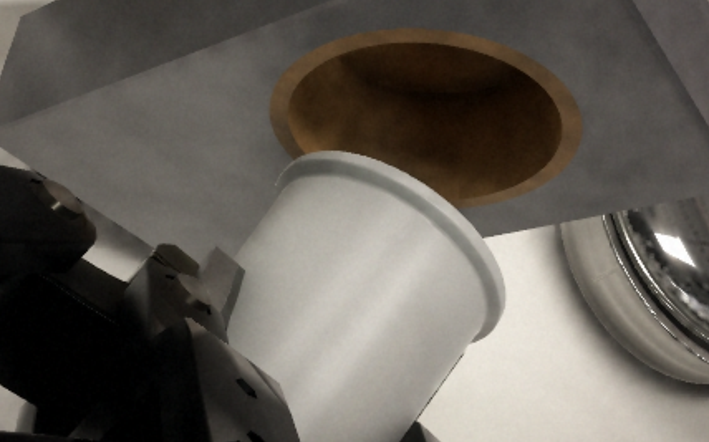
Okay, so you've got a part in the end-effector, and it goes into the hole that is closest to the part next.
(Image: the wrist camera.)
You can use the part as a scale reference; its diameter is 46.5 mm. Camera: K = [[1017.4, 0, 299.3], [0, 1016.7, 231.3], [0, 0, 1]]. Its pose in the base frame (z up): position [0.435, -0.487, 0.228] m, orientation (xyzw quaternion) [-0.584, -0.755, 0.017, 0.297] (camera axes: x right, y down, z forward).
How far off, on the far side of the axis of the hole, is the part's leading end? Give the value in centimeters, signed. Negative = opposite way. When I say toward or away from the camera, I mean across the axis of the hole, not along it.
1.27
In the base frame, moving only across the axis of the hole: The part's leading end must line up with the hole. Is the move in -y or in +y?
-y
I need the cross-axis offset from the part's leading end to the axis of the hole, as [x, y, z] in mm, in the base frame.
[0.0, -2.7, 12.9]
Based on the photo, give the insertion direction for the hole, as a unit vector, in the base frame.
[-1.00, 0.00, 0.00]
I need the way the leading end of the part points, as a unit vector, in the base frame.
[-0.90, 0.42, 0.10]
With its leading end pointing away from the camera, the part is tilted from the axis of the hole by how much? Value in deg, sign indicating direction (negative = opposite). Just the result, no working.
6.8
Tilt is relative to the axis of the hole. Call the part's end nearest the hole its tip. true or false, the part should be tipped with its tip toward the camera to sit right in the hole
true
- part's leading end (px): (388, 248)
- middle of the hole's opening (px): (421, 130)
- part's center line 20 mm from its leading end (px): (329, 330)
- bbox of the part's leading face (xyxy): [281, 149, 507, 335]
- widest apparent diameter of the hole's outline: 275 px
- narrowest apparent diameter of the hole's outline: 156 px
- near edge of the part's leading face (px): (402, 169)
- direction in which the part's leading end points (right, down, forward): [0.54, -0.69, 0.48]
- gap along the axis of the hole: 1.73 cm
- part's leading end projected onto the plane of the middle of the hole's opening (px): (397, 166)
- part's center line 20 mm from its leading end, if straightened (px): (376, 351)
